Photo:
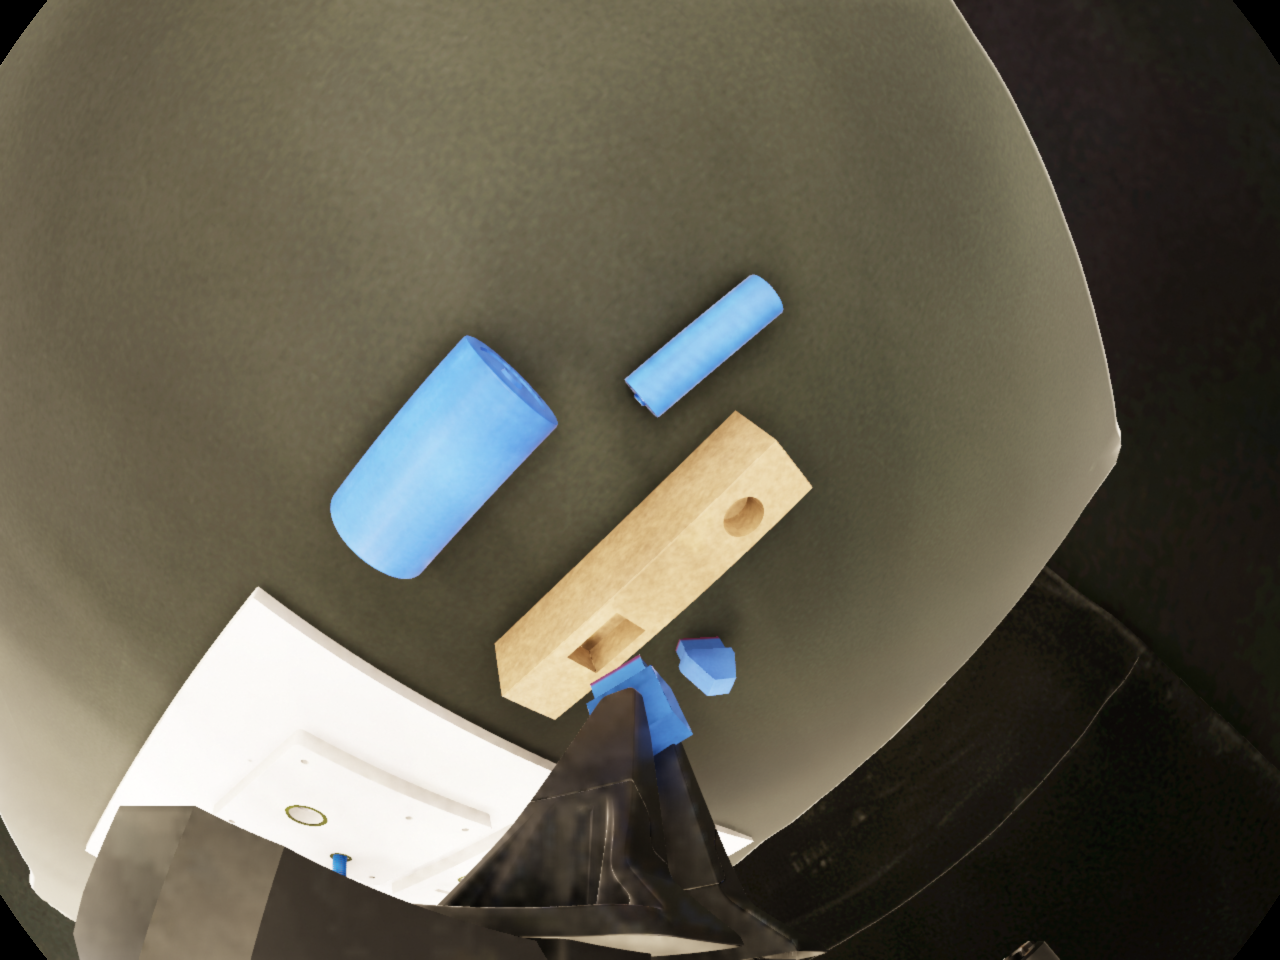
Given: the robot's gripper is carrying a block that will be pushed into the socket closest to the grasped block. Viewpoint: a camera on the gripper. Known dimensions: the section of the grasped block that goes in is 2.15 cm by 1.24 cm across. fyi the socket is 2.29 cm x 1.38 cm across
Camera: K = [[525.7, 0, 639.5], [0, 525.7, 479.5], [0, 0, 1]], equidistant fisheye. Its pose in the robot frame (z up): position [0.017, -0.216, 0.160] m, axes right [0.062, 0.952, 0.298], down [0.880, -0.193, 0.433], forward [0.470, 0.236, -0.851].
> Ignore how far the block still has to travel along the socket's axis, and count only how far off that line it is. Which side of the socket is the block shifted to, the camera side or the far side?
The camera side, 2.0 mm.
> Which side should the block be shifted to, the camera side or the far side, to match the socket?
The far side, 2.0 mm.
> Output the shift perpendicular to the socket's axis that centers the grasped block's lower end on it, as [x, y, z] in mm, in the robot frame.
[2.1, -0.4, 0.0]
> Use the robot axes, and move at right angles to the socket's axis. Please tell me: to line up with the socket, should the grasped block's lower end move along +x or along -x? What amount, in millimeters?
+x, 2.1 mm
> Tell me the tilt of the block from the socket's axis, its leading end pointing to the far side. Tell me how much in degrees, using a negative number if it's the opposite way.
+4.8
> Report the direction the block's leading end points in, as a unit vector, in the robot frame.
[0.08, 0.01, -1.00]
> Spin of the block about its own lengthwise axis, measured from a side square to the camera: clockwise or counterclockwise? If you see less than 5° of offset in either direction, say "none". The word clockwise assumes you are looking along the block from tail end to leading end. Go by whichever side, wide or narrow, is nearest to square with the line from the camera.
Counterclockwise
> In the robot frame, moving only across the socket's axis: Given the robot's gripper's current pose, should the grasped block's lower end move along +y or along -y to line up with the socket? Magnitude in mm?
-y, 0.4 mm
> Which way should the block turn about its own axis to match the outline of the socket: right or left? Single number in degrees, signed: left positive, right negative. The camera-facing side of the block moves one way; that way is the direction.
+14.4
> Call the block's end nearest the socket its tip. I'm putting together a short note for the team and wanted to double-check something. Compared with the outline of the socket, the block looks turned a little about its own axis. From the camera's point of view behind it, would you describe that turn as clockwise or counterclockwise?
Clockwise
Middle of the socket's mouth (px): (606, 644)
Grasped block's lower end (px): (621, 677)
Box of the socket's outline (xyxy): [566, 612, 645, 673]
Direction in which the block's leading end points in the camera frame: [-0.28, -0.36, 0.89]
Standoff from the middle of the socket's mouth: 16.8 mm
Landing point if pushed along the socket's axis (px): (606, 639)
